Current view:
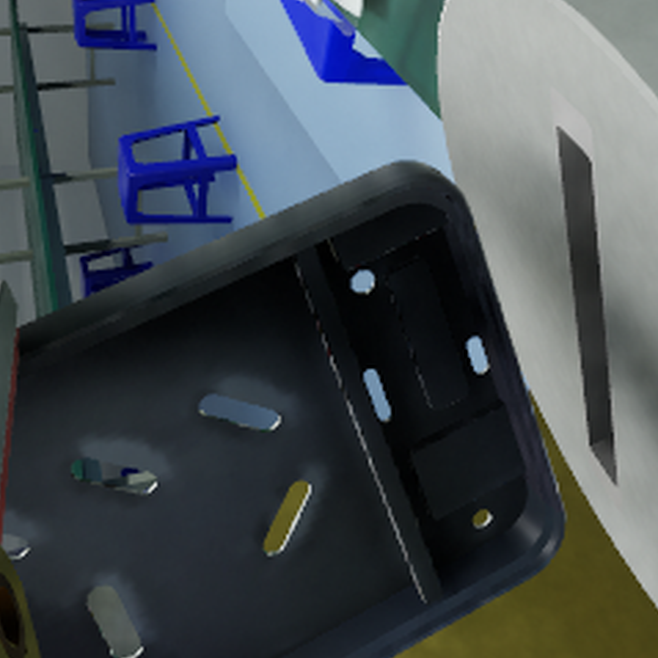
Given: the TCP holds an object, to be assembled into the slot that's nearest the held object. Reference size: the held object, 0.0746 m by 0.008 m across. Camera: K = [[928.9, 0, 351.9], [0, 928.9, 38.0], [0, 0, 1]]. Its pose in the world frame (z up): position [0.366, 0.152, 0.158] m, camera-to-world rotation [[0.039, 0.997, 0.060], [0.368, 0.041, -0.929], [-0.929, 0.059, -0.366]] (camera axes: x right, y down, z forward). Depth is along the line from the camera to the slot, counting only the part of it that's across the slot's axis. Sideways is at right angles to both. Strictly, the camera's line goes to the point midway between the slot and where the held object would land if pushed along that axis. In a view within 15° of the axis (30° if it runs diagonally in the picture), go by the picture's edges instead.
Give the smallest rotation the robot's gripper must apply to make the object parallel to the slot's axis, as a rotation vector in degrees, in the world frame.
[2, -3, -1]

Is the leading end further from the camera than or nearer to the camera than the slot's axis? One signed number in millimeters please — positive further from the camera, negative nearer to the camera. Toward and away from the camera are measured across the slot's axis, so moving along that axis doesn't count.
-2

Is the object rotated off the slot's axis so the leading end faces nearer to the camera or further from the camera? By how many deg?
0.9° further

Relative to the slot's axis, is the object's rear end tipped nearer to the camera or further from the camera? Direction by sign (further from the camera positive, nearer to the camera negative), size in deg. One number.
-0.9

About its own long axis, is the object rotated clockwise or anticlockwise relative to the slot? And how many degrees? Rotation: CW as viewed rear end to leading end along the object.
15.2° anticlockwise

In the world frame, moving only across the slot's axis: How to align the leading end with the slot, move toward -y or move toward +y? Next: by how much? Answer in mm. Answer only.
1 mm -y

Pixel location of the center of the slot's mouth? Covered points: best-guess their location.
[590, 325]

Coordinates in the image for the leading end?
[511, 355]

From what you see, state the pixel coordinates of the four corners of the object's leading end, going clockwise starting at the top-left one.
[442, 163], [464, 179], [575, 534], [550, 502]

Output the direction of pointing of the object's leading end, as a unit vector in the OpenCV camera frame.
[0.90, -0.37, 0.22]

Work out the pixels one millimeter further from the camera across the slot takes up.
1.8

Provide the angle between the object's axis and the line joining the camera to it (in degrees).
76.6

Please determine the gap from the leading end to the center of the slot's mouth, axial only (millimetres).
14

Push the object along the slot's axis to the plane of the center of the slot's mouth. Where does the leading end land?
[591, 321]

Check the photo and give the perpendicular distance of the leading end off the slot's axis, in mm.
2

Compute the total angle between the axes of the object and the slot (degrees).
3.8
